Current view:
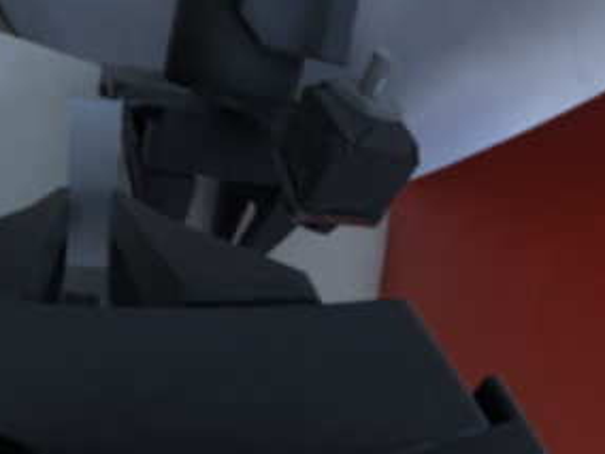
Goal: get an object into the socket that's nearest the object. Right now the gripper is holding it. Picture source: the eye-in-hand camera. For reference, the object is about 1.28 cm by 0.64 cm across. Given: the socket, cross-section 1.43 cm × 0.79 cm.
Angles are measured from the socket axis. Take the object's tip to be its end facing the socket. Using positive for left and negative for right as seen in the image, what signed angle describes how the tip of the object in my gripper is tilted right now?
-6°
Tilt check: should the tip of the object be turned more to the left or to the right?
left
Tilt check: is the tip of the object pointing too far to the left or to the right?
right
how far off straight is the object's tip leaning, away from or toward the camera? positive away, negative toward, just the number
+12°
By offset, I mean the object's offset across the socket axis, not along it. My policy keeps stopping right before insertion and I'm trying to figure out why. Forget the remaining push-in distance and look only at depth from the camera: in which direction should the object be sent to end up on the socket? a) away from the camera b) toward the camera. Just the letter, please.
a
